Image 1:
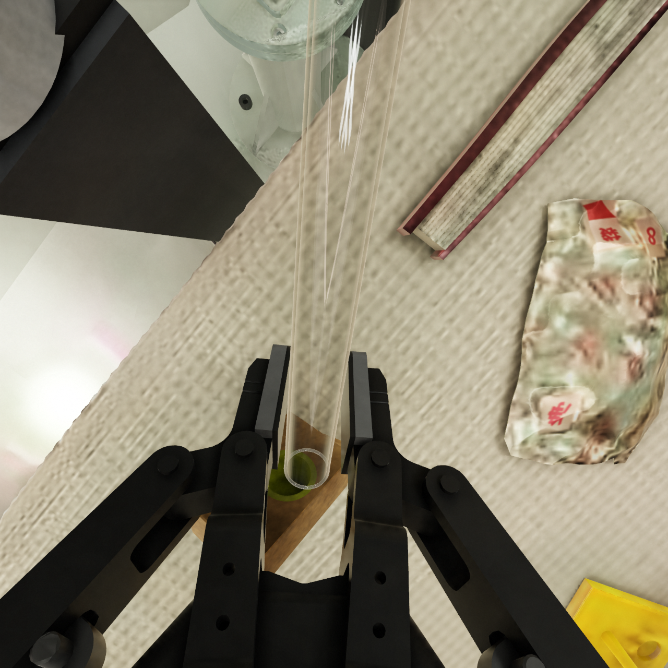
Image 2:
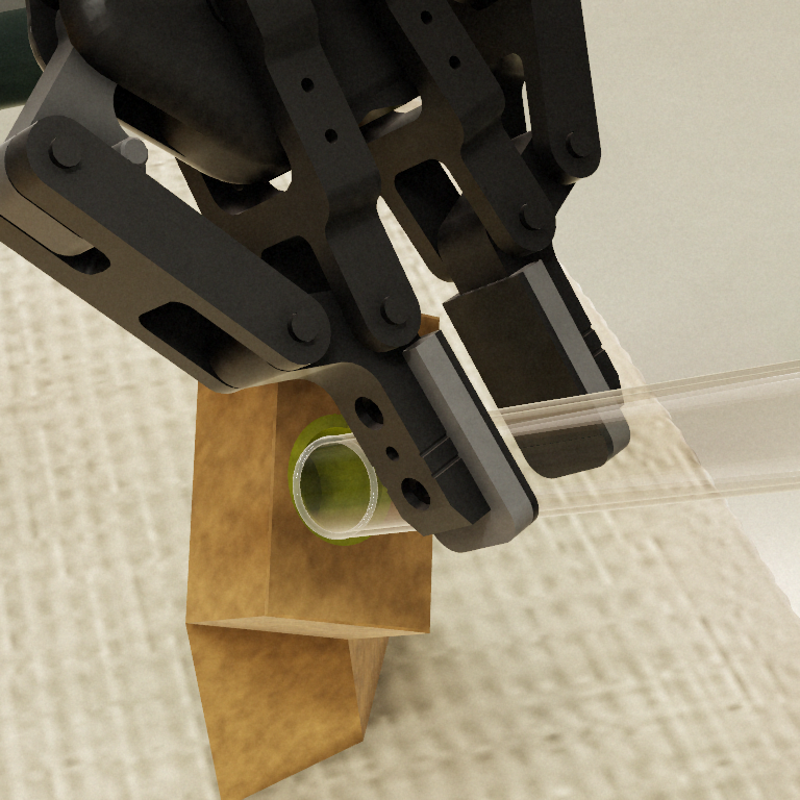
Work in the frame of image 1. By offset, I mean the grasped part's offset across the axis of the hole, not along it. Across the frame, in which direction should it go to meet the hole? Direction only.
left
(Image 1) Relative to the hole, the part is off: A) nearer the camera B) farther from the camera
A
